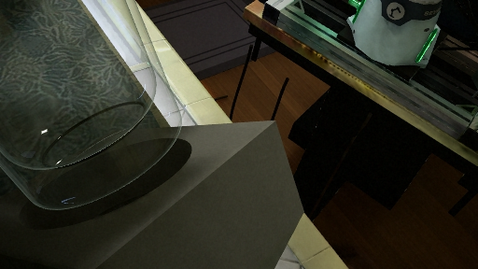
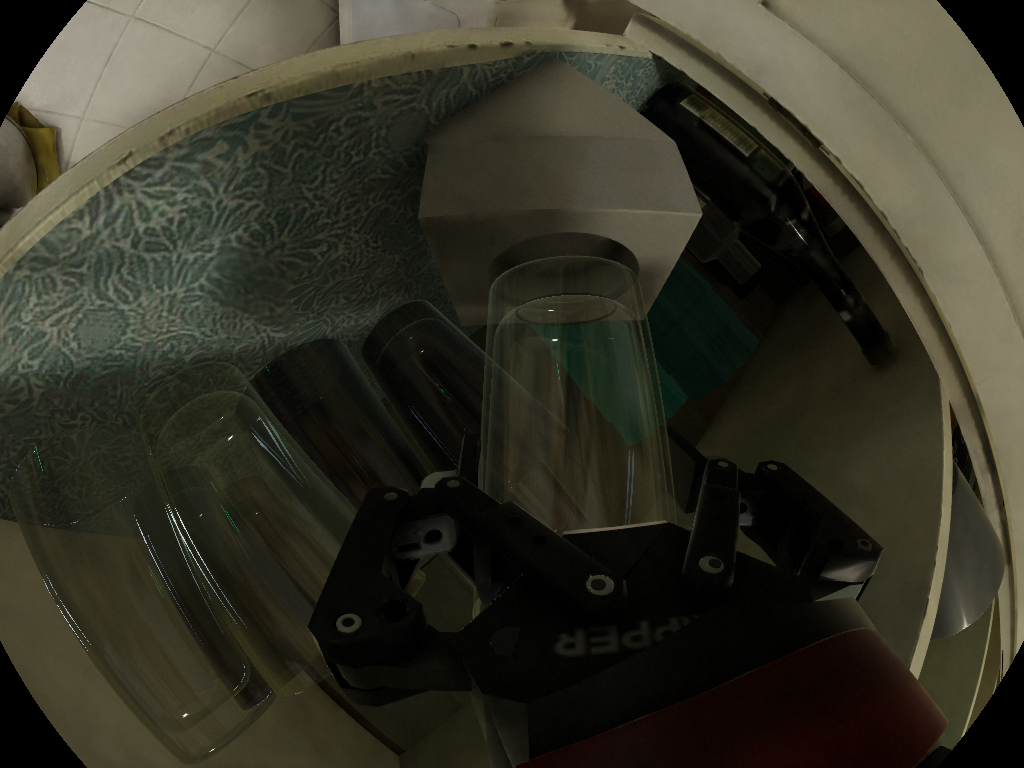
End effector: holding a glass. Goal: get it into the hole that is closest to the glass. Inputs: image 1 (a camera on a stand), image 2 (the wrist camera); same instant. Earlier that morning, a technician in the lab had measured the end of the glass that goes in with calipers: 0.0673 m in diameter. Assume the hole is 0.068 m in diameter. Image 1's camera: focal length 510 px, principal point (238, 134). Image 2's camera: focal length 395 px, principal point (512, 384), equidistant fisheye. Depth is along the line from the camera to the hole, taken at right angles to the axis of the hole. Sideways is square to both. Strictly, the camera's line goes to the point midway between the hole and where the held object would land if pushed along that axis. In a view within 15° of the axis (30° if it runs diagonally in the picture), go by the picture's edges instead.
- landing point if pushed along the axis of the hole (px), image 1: (116, 171)
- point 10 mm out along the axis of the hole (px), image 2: (565, 298)
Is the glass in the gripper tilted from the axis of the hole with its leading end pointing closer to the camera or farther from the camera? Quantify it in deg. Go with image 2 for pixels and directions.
8.9° closer
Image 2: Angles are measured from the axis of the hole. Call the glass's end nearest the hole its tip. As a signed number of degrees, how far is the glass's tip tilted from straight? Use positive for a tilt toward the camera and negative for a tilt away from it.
+8.9°
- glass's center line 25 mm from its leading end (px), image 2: (568, 340)
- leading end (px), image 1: (110, 159)
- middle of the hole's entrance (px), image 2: (563, 278)
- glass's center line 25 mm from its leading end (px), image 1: (77, 104)
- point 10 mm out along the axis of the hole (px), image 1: (97, 154)
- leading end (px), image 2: (563, 283)
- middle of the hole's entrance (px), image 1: (107, 177)
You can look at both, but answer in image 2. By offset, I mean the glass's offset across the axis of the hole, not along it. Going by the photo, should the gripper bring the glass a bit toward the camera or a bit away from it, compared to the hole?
A bit away from the camera, 4.9 mm.
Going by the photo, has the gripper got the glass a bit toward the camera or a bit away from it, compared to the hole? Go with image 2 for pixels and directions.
A bit toward the camera, 4.9 mm.
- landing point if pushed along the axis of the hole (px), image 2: (562, 273)
